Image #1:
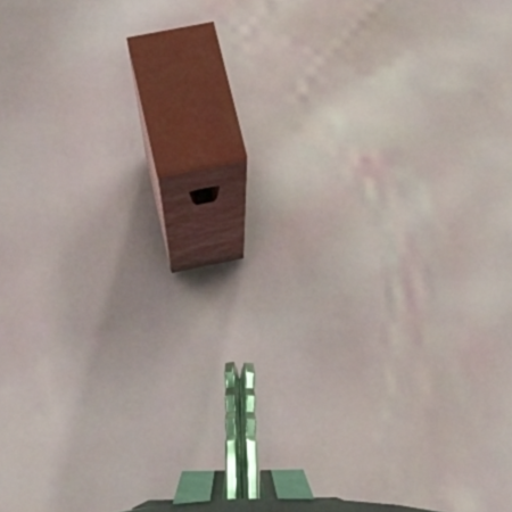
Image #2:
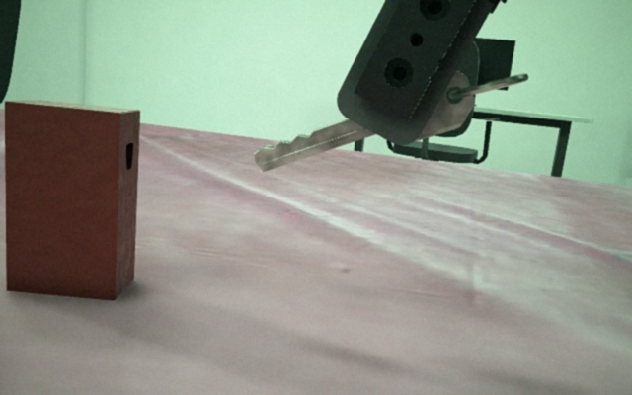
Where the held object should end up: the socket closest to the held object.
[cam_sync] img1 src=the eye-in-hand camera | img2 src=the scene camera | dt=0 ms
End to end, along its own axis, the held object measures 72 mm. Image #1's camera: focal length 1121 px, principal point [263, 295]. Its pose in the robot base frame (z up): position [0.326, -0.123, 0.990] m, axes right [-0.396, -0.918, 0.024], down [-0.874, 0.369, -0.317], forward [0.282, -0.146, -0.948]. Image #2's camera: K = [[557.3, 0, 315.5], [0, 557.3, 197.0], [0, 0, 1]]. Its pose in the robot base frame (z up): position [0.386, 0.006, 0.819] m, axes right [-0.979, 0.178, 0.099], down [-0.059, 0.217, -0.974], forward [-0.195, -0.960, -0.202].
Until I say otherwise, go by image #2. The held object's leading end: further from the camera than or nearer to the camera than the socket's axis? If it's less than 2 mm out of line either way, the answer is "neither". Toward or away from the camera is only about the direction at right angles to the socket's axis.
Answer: neither
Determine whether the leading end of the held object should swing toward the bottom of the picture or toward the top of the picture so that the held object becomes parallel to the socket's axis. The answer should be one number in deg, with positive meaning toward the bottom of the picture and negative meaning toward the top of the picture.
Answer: -23
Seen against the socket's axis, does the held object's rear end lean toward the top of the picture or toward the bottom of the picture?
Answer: up
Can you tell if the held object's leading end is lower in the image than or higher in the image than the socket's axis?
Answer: higher
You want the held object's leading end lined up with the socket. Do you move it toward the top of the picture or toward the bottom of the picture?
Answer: down
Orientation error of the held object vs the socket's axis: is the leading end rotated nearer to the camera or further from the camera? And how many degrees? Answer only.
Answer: further, 16 degrees
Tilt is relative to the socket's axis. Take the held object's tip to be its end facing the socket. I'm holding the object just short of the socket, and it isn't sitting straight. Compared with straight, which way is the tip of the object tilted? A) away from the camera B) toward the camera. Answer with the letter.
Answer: A
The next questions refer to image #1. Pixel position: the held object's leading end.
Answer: [239, 369]
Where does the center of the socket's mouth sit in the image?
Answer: [204, 195]
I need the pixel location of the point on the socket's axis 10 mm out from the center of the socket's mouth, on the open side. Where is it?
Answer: [216, 244]
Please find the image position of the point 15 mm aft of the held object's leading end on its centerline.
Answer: [240, 437]
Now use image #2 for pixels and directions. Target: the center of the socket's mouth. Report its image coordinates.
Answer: [129, 156]
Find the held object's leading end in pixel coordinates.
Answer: [257, 162]
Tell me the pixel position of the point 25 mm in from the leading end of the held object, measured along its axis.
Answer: [344, 132]
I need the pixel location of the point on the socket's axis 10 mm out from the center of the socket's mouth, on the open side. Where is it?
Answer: [166, 159]
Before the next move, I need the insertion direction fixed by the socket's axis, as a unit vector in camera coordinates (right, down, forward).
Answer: [-1.00, -0.10, -0.02]
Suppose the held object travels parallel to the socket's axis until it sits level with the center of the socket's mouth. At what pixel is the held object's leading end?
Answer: [128, 149]
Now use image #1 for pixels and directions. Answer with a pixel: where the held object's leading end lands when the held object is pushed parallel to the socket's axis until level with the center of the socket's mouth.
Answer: [198, 192]
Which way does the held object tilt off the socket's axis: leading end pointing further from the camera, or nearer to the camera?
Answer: further
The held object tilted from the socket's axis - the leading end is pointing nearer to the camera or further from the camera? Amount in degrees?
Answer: further, 26 degrees
